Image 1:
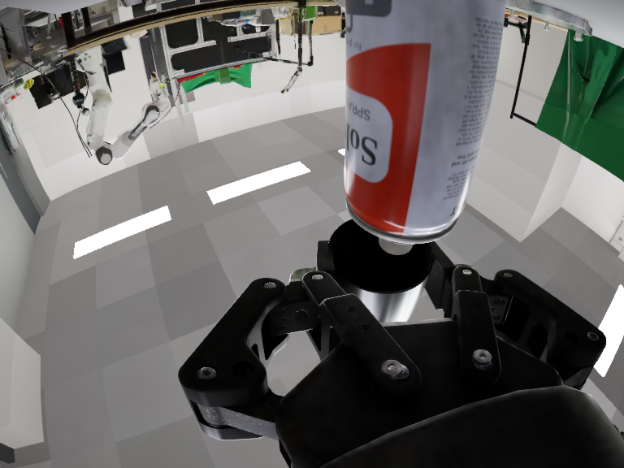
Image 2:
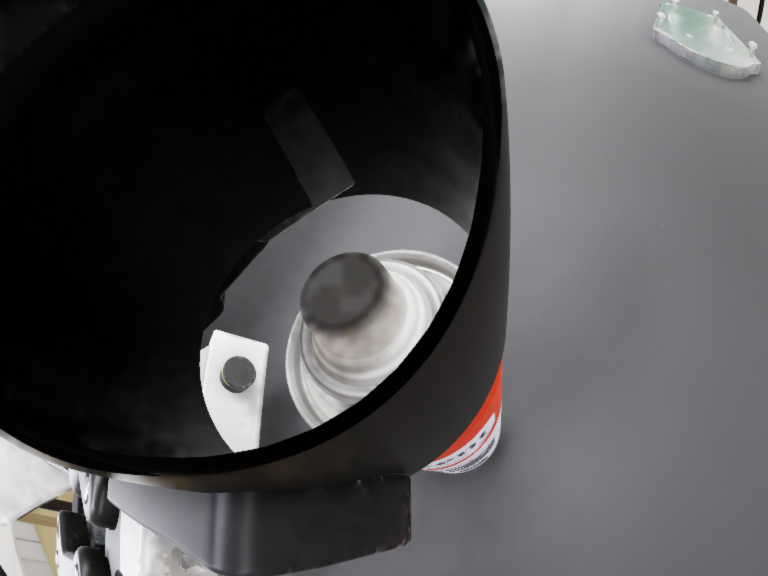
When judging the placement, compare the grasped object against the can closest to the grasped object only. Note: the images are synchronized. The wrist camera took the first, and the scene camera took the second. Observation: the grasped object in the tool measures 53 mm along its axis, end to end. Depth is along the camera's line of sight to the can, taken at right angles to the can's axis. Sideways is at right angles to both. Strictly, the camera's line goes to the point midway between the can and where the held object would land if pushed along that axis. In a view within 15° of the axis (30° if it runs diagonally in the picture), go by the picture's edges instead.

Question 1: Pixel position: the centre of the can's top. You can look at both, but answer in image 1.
(395, 243)

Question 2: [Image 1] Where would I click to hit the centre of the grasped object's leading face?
(381, 249)

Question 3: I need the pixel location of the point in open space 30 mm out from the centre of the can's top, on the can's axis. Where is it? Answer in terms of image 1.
(387, 283)

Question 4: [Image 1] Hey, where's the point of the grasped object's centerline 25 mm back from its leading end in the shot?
(375, 280)

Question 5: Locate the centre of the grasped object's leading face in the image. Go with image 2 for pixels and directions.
(327, 318)

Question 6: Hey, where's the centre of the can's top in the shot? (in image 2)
(340, 289)

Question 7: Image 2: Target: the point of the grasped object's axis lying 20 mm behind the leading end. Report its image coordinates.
(258, 240)

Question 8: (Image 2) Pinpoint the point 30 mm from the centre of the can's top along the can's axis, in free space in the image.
(238, 155)

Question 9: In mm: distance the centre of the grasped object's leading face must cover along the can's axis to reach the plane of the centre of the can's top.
3.0 mm

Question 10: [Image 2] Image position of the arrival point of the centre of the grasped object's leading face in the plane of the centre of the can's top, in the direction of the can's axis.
(335, 326)

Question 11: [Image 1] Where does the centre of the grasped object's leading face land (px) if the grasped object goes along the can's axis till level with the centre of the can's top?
(382, 244)

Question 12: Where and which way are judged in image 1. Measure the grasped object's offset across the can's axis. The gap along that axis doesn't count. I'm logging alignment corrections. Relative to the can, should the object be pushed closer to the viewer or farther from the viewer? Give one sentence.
It should be pushed farther from the viewer.

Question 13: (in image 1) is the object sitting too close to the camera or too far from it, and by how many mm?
too close to the camera, 2.5 mm

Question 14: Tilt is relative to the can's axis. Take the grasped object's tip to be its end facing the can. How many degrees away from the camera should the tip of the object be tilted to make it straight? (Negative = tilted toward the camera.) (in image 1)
2°

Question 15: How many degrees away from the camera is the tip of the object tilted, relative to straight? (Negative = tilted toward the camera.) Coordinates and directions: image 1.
-2°

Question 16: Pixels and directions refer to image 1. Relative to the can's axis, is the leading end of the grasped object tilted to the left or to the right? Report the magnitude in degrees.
right, 1 degree

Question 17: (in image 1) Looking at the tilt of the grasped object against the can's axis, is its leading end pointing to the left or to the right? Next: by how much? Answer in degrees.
right, 1 degree

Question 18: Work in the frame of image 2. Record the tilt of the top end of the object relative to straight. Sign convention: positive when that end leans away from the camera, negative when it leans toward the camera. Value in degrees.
-2°

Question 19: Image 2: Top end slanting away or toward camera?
toward

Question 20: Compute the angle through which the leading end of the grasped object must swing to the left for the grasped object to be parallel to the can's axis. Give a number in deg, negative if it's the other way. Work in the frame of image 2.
-1
